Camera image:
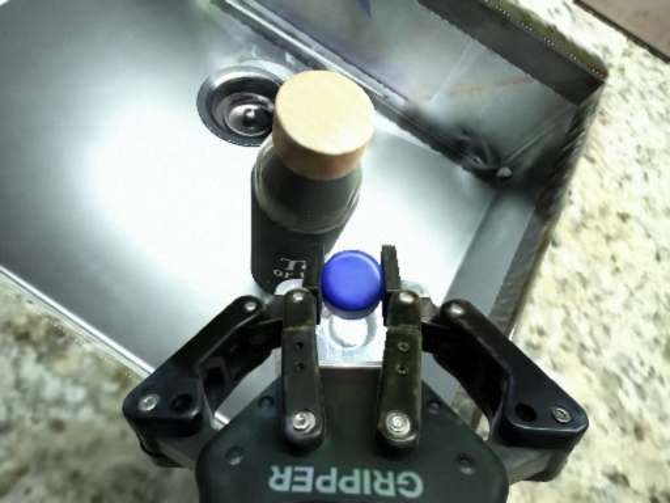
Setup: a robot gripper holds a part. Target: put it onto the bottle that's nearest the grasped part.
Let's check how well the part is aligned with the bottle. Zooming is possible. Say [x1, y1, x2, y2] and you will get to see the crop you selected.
[240, 210, 410, 380]
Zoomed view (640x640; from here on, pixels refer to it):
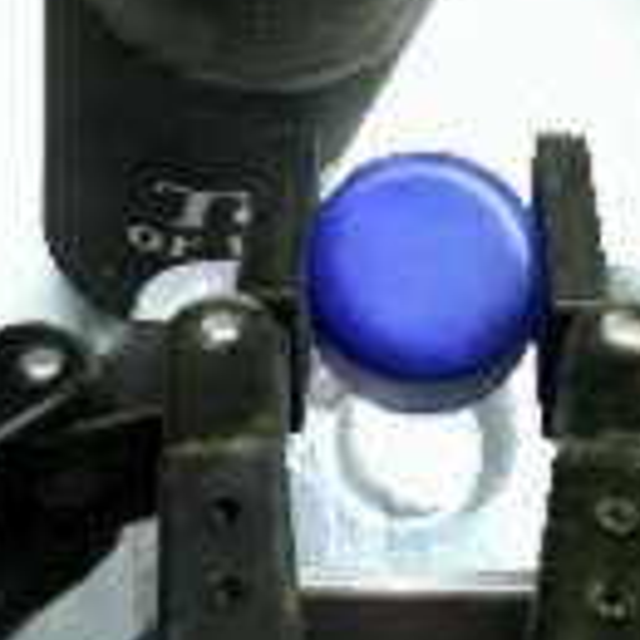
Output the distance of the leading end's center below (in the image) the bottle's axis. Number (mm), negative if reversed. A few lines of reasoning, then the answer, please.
Leading end at x=422, y=303, bottle at x=432, y=425
Gap along the axis ≈ 5.9 mm
Pushed straight on, it lands at x=411, y=314
Its miss has a component of 110.4 px toward the top of the picture
Scale that way ≈ 7.15 px/mm
Offset = 110.4 / 7.15 = 15.4 mm
Final answer: -15.4
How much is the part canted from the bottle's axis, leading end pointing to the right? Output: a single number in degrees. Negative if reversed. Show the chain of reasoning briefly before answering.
Leading end at x=422, y=303
20 mm back along its center line: x=422, y=260
If it were straight, that would be at x=462, y=264
The difference has a component of 38.5 px to the left
At about 7.86 px/mm, that's 38.5 / 7.86 = 4.9 mm
Its back end leans asin(4.9 / 20) = 14° that way, so its leading end points to the right
Final answer: 14
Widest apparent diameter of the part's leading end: 229 px
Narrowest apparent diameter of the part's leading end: 221 px
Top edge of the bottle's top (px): x=430, y=333
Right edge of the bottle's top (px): x=521, y=428
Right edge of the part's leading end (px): x=536, y=302
